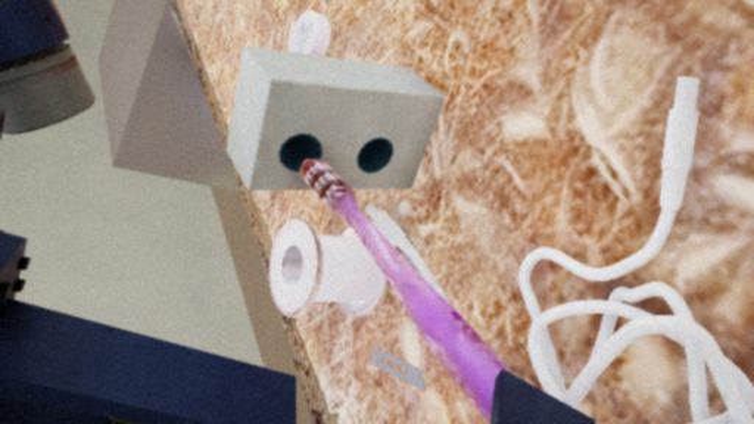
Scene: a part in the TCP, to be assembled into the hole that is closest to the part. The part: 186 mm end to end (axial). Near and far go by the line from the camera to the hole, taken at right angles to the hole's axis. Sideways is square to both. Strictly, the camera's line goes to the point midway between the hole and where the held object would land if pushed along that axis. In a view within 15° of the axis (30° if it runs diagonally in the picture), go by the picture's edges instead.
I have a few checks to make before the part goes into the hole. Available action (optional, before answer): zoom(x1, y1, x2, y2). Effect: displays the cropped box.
zoom(250, 100, 400, 250)
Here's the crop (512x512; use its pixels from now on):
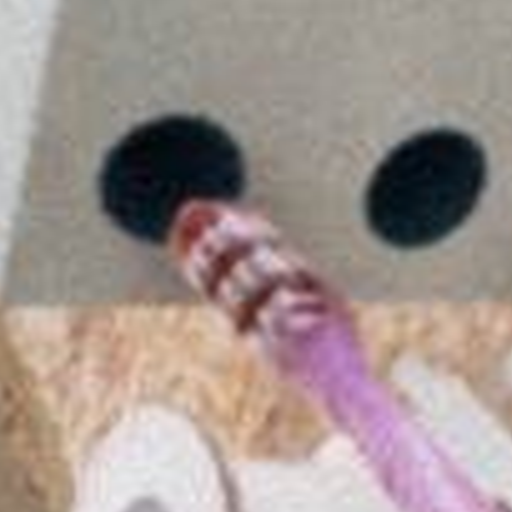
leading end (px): (202, 218)
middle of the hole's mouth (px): (173, 182)
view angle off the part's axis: 41.4 deg
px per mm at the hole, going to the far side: 6.3
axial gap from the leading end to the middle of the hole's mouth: 3.5 mm
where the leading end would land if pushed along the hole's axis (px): (192, 205)
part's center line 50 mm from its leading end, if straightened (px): (371, 449)

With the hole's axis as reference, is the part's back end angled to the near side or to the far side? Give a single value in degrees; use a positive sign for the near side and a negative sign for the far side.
-2.5

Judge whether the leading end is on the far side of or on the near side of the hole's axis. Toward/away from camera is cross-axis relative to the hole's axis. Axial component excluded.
far side

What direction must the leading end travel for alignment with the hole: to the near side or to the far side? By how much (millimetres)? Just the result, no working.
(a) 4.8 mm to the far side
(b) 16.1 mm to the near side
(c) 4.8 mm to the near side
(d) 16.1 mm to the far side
c

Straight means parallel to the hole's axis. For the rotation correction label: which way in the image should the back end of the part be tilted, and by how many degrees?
Left, 2.3°

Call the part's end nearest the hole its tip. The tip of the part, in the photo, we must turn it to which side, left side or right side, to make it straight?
right
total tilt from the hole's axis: 3.4 deg
